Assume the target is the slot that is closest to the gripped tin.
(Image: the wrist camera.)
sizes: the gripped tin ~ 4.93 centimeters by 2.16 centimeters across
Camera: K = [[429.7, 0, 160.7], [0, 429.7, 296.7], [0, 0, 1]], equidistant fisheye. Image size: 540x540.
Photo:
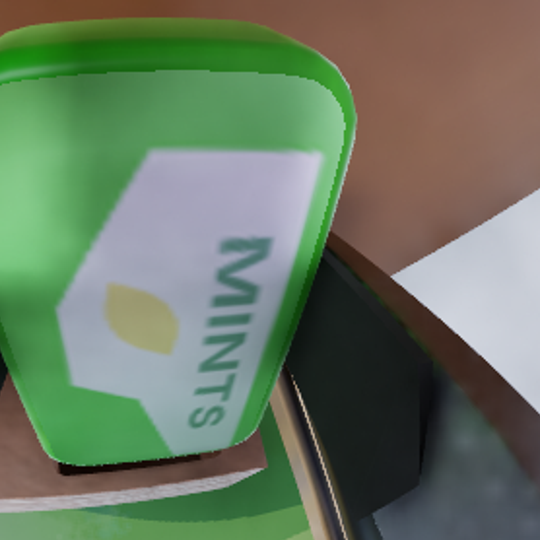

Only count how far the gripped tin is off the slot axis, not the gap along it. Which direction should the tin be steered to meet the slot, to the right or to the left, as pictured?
It should be steered to the left.
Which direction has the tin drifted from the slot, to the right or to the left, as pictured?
It has drifted to the right.
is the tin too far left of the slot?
no
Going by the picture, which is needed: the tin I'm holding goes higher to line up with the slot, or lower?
higher
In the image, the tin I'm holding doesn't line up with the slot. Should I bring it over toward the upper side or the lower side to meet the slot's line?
upper
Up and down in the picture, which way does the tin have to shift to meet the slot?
Up
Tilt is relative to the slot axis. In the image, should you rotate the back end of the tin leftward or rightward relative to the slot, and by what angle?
Rightward, 7°
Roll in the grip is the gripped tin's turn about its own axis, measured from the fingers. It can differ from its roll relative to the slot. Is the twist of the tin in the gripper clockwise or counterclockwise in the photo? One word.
counterclockwise
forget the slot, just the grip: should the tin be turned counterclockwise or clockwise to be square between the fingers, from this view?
clockwise
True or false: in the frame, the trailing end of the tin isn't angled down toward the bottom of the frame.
True
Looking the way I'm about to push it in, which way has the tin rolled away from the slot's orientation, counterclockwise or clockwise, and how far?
Clockwise, 2°.
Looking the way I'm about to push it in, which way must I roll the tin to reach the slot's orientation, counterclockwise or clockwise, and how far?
Counterclockwise, 2°.
